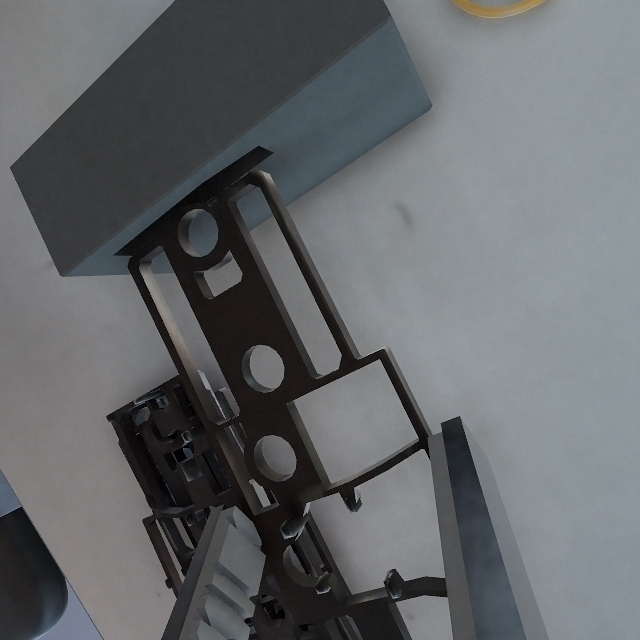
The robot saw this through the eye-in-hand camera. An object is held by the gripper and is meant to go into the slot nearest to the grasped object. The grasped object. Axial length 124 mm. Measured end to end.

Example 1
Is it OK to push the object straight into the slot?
Yes. It's lined up and straight, so slide it straight in.
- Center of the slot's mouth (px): (187, 206)
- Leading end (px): (187, 209)
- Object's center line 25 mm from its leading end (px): (238, 315)
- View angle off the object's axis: 67.5 degrees
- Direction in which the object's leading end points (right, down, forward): [-0.44, -0.89, 0.07]
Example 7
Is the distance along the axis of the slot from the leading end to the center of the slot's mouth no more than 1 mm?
Yes
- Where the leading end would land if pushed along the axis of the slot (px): (185, 207)
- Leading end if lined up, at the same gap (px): (188, 208)
